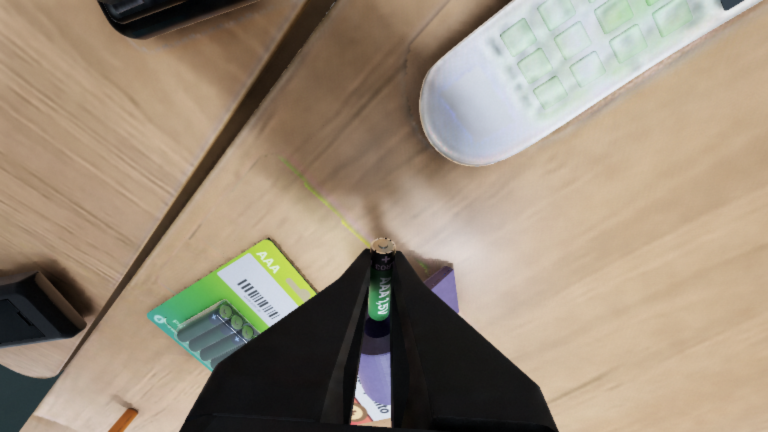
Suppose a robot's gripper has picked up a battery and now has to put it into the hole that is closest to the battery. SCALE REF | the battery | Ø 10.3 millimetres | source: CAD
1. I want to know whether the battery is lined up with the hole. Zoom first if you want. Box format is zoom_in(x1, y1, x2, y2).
zoom_in(300, 240, 440, 380)
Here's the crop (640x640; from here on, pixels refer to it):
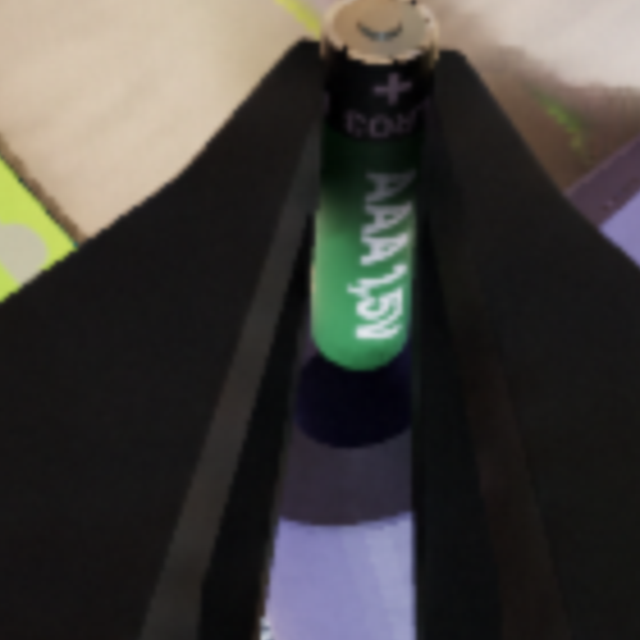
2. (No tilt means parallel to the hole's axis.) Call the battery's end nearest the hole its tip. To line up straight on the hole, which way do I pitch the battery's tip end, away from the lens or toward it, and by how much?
Toward the lens, 15.6°
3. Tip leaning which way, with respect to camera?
Away from the camera.
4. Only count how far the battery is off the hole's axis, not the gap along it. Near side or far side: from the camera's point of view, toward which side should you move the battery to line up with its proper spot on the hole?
Near side
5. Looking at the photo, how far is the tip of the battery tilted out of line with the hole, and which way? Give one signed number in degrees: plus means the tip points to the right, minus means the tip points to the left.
-11.4°
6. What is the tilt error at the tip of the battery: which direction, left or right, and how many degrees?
Left, 11.4°
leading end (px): [359, 329]
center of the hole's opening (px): [364, 386]
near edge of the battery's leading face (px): [369, 372]
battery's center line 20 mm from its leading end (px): [368, 204]
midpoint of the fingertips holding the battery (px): [375, 96]
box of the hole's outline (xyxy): [289, 330, 438, 448]
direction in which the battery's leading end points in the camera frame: [-0.05, 0.81, 0.59]
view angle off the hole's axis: 46.5°
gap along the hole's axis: 4.2 mm
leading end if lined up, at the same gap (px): [355, 356]
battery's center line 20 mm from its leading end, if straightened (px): [317, 177]
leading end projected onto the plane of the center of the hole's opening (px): [367, 358]
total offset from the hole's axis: 3.9 mm
